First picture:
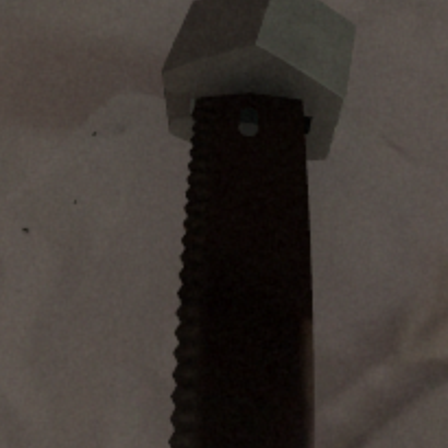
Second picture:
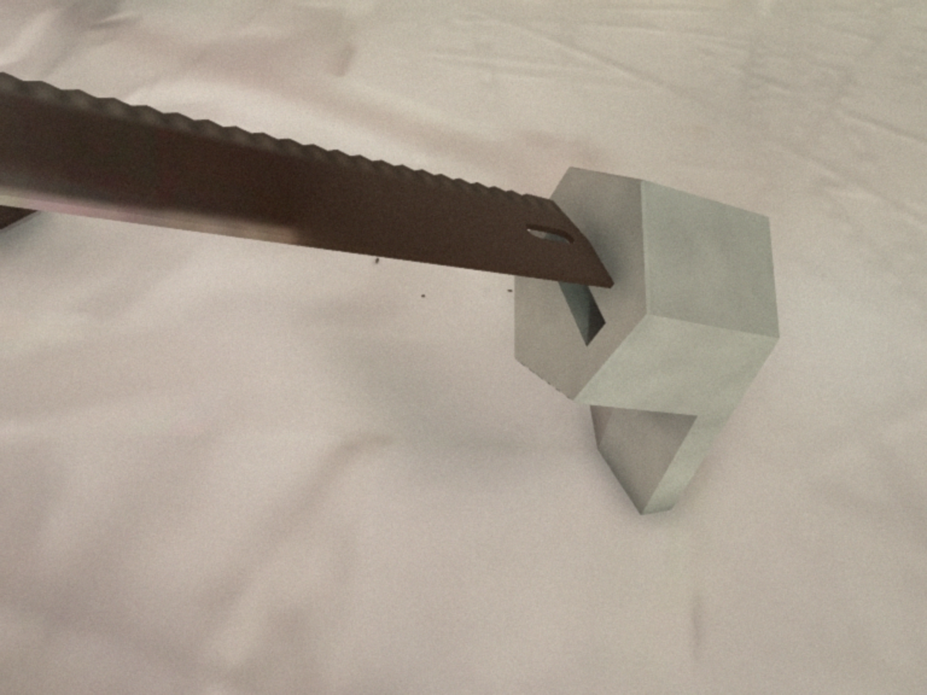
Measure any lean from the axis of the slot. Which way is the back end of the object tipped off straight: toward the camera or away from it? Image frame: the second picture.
The back end is tipped toward the camera.

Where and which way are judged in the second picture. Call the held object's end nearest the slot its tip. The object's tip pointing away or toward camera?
away

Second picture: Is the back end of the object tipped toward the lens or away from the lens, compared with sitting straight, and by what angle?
Toward the lens, 10°

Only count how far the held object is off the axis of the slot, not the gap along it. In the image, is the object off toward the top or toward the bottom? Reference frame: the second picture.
Top

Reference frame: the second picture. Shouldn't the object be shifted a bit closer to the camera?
No

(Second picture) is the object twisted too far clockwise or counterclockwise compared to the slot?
counterclockwise

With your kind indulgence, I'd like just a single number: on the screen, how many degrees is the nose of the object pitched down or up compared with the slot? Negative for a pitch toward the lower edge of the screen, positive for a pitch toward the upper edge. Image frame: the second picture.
+2°

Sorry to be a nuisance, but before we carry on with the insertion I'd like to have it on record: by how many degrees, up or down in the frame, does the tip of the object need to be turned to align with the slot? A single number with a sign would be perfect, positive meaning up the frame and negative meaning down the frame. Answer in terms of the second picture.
-2°

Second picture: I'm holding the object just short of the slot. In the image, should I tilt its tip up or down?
Down
